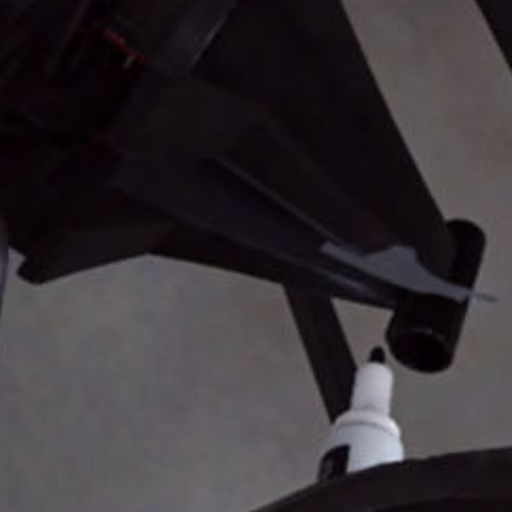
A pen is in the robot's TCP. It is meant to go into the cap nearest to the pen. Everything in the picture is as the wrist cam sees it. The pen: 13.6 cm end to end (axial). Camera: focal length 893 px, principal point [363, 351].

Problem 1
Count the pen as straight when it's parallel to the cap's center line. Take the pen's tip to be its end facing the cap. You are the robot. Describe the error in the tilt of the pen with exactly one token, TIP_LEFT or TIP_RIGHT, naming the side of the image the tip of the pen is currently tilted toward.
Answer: TIP_LEFT

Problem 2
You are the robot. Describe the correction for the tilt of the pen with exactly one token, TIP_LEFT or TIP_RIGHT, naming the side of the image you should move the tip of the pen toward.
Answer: TIP_RIGHT

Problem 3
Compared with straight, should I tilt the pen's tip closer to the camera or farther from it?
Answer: Closer to the camera.

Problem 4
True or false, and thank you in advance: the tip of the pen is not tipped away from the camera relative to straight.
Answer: False
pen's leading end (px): [378, 348]
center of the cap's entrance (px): [420, 351]
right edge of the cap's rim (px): [446, 361]
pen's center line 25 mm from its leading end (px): [364, 440]
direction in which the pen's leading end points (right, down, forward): [0.12, -0.70, 0.71]
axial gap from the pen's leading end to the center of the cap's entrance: 2.7 mm
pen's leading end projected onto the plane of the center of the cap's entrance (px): [382, 338]
